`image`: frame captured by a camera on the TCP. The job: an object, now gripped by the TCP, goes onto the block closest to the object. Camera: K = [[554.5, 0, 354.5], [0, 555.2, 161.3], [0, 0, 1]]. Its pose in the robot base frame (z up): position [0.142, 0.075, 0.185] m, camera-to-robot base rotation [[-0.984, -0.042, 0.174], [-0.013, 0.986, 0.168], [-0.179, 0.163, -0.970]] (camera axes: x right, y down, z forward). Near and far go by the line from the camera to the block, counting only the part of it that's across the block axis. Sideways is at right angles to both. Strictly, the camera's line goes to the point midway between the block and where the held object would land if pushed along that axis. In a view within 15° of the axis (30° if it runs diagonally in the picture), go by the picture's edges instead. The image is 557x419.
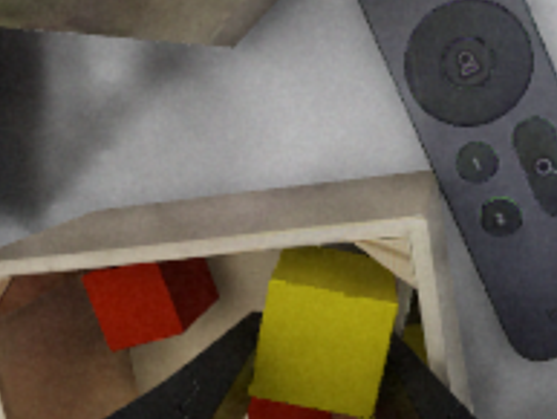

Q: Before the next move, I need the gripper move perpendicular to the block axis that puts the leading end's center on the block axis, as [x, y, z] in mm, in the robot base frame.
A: [-6.3, 3.1, 0.0]
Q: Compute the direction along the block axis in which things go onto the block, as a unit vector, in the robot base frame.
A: [0.00, 0.00, -1.00]
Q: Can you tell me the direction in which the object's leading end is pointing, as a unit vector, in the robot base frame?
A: [0.16, -0.02, -0.99]
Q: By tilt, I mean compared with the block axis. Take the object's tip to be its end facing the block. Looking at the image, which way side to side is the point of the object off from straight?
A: Left
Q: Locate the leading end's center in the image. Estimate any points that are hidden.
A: (329, 299)
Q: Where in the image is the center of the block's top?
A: (360, 293)
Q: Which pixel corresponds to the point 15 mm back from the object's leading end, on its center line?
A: (325, 325)
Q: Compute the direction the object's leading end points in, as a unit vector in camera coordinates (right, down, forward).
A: [0.02, -0.19, 0.98]
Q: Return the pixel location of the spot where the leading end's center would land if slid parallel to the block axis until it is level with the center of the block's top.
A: (339, 281)
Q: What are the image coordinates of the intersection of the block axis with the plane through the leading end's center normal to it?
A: (352, 312)
